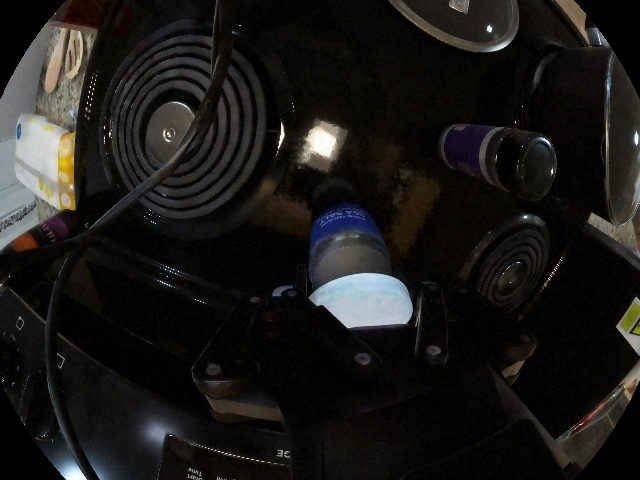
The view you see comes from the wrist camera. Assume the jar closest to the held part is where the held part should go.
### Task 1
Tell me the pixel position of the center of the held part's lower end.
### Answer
[357, 308]
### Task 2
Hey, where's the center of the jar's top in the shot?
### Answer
[352, 282]
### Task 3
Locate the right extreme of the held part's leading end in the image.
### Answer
[408, 297]
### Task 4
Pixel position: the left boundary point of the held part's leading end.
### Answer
[305, 317]
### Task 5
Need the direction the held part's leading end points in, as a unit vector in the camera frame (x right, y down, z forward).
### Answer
[-0.05, -0.64, 0.77]
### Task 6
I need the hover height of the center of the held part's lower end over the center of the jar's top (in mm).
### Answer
27
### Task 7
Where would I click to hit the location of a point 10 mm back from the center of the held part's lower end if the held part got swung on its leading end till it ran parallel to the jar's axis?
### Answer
[359, 319]
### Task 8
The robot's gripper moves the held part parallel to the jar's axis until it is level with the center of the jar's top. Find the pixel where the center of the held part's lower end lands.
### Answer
[352, 282]
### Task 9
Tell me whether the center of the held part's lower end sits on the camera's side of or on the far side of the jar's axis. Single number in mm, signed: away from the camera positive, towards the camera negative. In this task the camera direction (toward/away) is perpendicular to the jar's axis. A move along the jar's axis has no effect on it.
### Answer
0
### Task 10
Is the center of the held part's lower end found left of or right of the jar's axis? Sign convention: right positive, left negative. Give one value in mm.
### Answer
-1
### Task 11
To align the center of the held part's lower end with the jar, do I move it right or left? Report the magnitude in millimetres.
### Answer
1 mm right
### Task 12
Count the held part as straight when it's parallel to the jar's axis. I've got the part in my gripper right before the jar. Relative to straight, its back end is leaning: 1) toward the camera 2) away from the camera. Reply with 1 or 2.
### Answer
2
